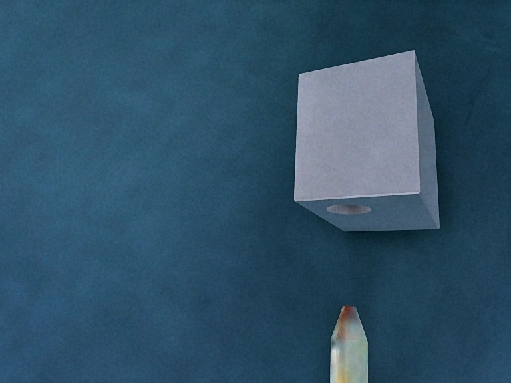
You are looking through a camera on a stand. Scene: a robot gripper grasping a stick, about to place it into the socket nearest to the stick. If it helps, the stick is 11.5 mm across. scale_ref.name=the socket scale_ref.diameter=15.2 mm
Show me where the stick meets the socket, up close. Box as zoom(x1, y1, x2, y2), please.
zoom(230, 123, 490, 383)
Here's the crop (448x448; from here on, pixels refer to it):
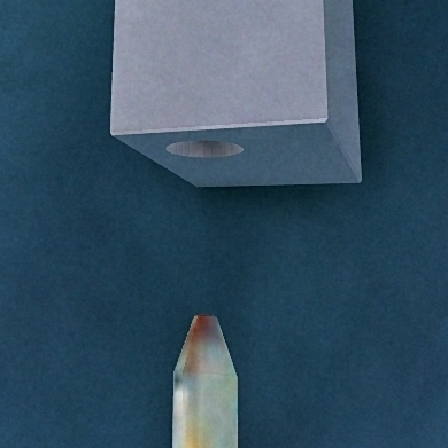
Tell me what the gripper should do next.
Swing the stick's rear end 5.0° further from the camera, pivoting on its leading end. Move the stick 1.7 mm nearer to the camera. Then push it straight in.
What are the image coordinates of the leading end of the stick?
(205, 315)
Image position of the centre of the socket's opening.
(204, 149)
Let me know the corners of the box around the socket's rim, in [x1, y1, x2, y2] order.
[165, 140, 243, 157]
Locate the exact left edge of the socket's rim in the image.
(165, 148)
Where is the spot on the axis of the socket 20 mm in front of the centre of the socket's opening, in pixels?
(203, 249)
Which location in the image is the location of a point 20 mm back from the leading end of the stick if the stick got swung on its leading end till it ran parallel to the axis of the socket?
(205, 427)
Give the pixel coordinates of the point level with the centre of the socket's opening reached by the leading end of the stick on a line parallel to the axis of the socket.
(206, 151)
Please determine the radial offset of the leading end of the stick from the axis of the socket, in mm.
1.8 mm
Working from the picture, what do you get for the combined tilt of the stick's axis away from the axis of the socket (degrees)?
5.0°
